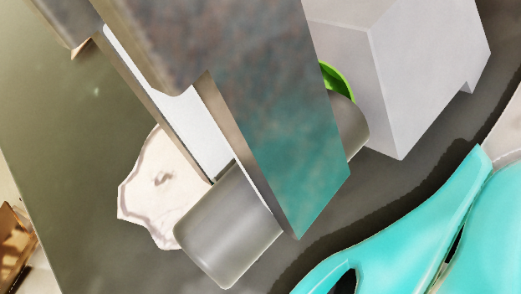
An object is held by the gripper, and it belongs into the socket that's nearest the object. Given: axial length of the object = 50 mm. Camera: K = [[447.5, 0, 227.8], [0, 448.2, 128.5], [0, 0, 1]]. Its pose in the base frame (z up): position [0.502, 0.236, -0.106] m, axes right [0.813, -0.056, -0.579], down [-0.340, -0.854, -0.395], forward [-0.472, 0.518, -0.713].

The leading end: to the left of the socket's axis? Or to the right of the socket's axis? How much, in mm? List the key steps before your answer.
Leading end at [338, 112], socket at [318, 85]
Gap along the axis ≈ 3.8 mm
Pushed straight in, it lands at [347, 102]
Its miss has a component of 32.1 px to the right
Scale that way ≈ 3.97 px/mm
Offset = 32.1 / 3.97 = 8.1 mm
Answer: Right, 8.1 mm

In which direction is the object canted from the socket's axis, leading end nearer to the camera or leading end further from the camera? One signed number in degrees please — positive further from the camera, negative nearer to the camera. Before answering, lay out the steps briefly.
Leading end at [338, 112]
30 mm back along its center line: [256, 198]
If it were straight, that would be at [258, 201]
The difference has a component of 0.5 px nearer to the camera
At about 0.93 px/mm, that's 0.5 / 0.93 = 0.5 mm
Its rear end leans asin(0.5 / 30) = 1° that way, so its leading end points further from the camera
Answer: +1

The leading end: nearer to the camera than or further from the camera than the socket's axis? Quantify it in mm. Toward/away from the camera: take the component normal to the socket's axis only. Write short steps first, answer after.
Leading end at [338, 112], socket at [318, 85]
Gap along the axis ≈ 3.8 mm
Pushed straight in, it lands at [347, 102]
Its miss has a component of 6.5 px nearer to the camera
Scale that way ≈ 1.91 px/mm
Offset = 6.5 / 1.91 = 3.4 mm
Answer: Nearer, 3.4 mm

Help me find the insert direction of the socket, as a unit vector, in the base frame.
[0.65, 0.69, -0.32]

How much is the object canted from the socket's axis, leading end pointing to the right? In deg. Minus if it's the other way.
+1

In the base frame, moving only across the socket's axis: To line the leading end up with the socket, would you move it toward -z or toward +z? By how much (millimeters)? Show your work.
Move to the right ≈ -8.1 mm, along [0.42, -0.68, -0.60]
Move further from the camera ≈ 3.4 mm, along [-0.63, 0.26, -0.73]
z: -8.1 × -0.6 + 3.4 × -0.73 = 2.4 mm
Answer: +z, 2.4 mm

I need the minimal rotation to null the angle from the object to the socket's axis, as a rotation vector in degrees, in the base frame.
[1, -1, 0]

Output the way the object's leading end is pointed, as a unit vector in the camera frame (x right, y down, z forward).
[0.69, -0.66, 0.29]
